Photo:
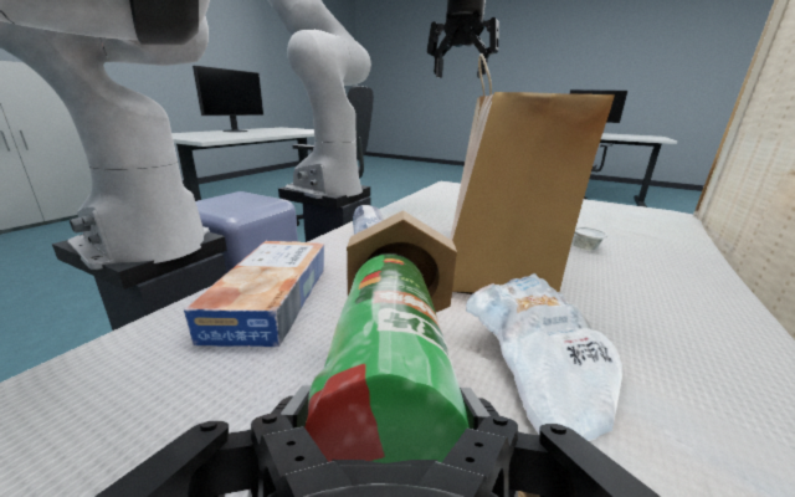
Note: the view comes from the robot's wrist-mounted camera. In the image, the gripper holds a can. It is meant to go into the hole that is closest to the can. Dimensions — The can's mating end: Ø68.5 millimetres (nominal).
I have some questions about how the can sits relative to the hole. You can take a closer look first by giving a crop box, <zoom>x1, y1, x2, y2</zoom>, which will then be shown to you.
<zoom>200, 47, 650, 497</zoom>
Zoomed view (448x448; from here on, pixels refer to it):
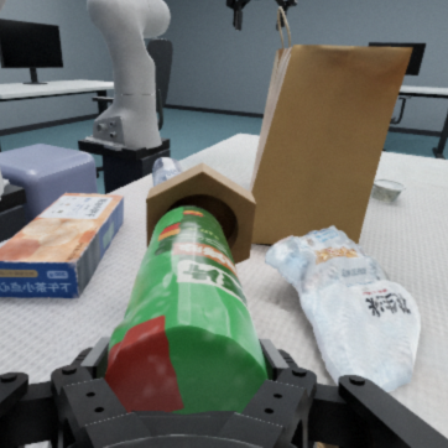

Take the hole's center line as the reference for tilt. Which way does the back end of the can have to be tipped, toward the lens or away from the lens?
Away from the lens

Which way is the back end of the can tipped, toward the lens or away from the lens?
Toward the lens

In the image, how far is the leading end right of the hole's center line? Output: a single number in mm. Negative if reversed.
-10.7

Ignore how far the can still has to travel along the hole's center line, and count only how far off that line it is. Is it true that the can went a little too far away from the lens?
Yes

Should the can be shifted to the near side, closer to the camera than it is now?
Yes

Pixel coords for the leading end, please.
(188, 240)

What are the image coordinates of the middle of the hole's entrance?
(199, 230)

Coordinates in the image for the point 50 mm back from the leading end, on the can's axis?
(187, 259)

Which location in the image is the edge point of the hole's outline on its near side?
(200, 194)

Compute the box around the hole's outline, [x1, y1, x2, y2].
[161, 194, 238, 263]

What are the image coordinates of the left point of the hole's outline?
(161, 229)

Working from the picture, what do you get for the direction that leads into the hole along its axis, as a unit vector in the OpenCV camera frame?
[0.00, -0.38, 0.92]

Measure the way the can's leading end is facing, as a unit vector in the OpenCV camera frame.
[-0.02, -0.20, 0.98]

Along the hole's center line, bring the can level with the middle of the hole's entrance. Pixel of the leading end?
(188, 236)

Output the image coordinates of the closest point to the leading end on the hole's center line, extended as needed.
(199, 234)
